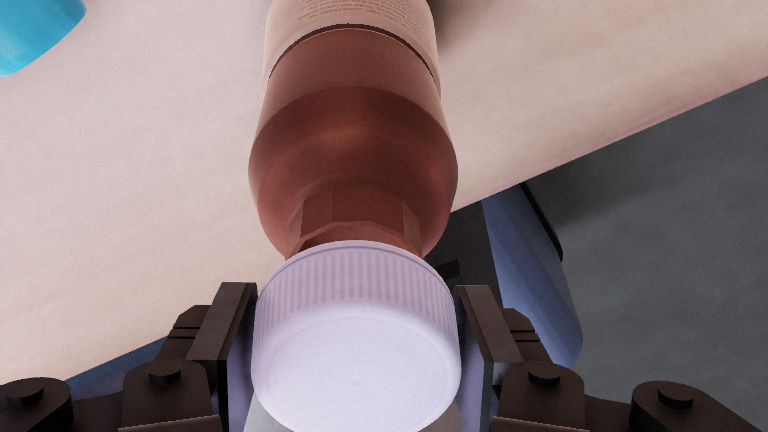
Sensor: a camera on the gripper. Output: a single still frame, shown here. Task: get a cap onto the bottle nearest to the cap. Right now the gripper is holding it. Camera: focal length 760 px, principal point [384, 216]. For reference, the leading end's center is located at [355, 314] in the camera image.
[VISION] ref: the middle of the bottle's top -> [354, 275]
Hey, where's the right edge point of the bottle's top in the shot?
[424, 275]
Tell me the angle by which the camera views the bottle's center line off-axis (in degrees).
42 degrees
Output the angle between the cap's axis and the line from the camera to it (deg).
43 degrees
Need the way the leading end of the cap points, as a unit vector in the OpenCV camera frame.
[-0.02, -0.59, 0.81]
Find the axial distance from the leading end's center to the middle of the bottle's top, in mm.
30 mm
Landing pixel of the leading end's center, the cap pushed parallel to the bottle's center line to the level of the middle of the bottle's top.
[356, 224]
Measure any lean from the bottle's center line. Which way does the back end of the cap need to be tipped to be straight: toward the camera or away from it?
The back end needs to be tipped away from the camera.
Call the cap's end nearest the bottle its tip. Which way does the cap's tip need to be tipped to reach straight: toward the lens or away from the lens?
Toward the lens, by 2°.
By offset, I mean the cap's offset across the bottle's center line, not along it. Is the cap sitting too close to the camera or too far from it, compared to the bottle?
Too close
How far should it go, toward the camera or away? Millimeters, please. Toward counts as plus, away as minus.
-17 mm
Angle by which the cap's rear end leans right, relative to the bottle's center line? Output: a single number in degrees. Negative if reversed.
0
